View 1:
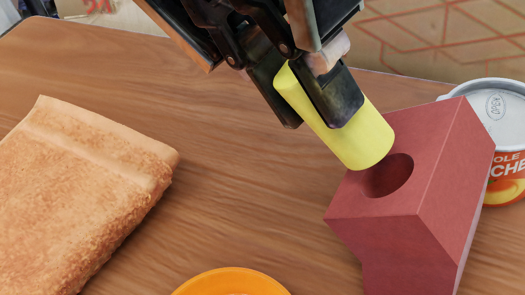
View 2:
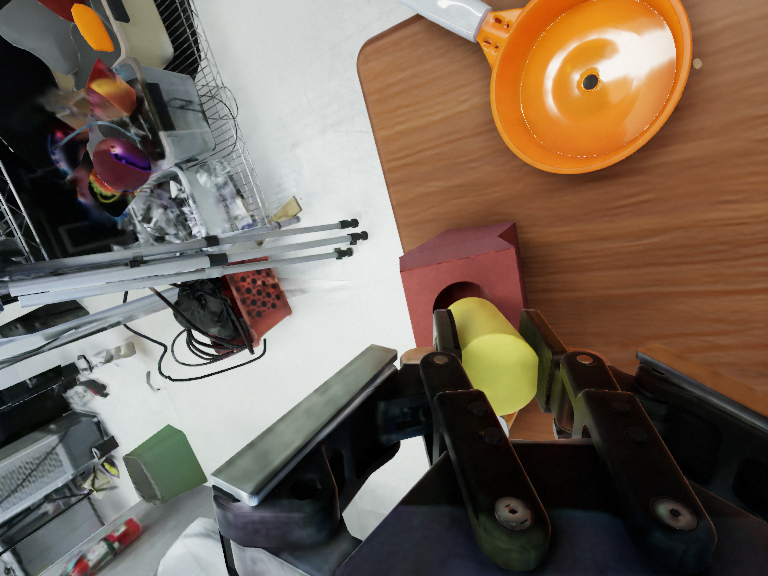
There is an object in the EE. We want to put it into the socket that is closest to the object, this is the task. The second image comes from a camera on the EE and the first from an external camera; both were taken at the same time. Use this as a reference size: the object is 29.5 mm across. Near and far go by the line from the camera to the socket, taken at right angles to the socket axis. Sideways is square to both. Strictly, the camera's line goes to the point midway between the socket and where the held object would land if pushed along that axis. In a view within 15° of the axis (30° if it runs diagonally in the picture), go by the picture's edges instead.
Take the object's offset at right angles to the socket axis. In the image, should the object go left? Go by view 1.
Yes
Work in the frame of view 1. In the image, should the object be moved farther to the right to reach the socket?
No
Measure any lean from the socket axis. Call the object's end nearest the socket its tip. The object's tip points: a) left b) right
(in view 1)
b
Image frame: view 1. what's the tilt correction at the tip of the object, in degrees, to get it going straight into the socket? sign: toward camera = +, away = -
+3°
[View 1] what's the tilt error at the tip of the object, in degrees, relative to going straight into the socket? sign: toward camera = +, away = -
-3°
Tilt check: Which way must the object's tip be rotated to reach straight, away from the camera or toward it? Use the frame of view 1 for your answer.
The tip must be rotated 3° toward the camera.
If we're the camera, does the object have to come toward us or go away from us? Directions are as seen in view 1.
toward us
